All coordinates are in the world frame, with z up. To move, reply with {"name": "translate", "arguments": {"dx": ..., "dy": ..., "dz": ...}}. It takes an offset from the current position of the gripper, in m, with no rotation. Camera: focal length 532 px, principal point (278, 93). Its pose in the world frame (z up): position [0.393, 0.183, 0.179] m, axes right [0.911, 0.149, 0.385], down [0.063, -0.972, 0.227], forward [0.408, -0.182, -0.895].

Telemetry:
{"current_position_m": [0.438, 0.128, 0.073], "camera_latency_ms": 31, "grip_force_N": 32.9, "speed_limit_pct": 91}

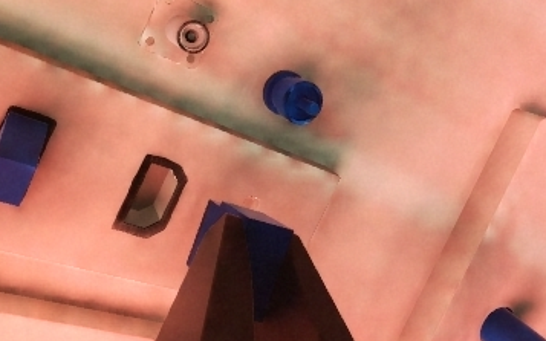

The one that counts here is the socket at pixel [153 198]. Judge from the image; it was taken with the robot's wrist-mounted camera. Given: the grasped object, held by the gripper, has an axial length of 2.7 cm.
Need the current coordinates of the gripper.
[0.438, 0.128, 0.073]
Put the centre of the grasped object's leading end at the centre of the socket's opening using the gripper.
{"name": "translate", "arguments": {"dx": -0.013, "dy": 0.004, "dz": -0.015}}
